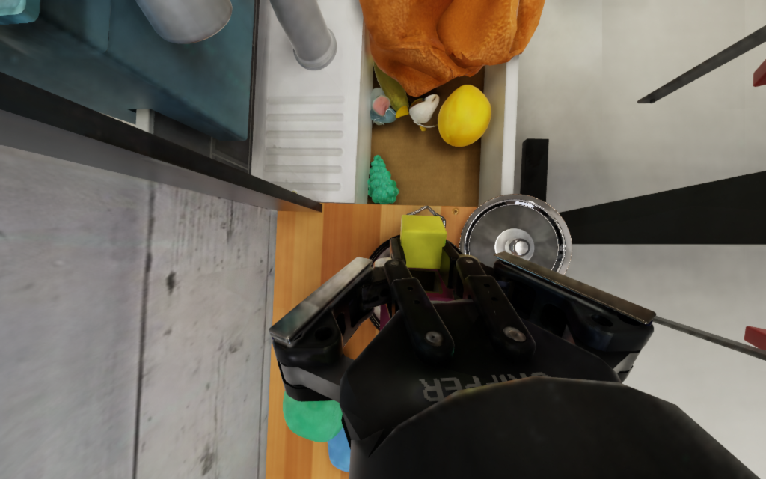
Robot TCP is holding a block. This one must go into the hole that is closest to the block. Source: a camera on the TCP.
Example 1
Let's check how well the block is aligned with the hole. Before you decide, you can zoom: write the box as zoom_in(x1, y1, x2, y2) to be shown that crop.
zoom_in(380, 210, 500, 330)
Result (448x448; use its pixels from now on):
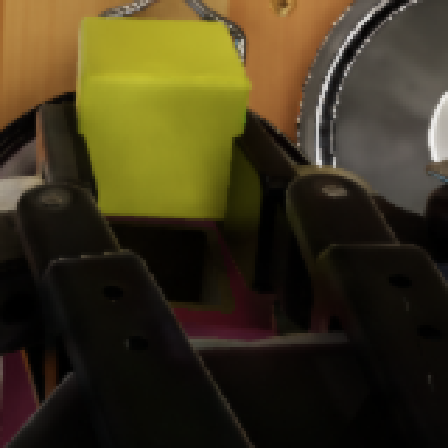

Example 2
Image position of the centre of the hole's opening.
(132, 258)

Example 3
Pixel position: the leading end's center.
(145, 178)

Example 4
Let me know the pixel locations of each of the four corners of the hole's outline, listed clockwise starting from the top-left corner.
(57, 220), (205, 230), (223, 306), (45, 291)

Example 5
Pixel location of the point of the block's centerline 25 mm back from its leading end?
(157, 65)

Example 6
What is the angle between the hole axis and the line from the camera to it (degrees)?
64°

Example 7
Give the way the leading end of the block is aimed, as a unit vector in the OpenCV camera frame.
[-0.02, 0.89, 0.45]

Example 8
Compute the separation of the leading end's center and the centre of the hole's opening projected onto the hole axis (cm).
1.42 cm

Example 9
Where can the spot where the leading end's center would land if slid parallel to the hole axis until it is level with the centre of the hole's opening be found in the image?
(140, 243)

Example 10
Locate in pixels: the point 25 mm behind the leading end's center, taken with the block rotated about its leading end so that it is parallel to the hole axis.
(154, 57)

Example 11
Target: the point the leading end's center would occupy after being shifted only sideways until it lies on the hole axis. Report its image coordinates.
(136, 191)

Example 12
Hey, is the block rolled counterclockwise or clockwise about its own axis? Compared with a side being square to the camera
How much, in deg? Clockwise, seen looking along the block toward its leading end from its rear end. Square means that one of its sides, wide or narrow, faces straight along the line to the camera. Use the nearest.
Counterclockwise, 7°

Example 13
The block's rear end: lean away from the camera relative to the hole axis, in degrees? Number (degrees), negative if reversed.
-10

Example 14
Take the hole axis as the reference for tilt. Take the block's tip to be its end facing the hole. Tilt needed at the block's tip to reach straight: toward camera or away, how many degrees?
Toward, 10°

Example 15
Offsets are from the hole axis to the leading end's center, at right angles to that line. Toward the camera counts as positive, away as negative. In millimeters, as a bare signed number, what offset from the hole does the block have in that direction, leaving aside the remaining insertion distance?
-7.6

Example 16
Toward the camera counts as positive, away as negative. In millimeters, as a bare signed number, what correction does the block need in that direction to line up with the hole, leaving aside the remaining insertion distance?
7.6

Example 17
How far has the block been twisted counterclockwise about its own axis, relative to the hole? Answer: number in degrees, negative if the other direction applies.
3

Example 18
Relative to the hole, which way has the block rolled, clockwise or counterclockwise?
Counterclockwise

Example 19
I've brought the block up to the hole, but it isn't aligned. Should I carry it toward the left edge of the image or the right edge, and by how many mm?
The left edge, 1.5 mm

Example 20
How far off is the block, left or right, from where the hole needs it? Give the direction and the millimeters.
1.5 mm right

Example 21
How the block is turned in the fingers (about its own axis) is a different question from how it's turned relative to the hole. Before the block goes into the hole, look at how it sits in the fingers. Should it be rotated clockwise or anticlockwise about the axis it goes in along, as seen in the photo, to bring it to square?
It should be rotated anticlockwise.

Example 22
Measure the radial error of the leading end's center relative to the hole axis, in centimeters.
0.77 cm
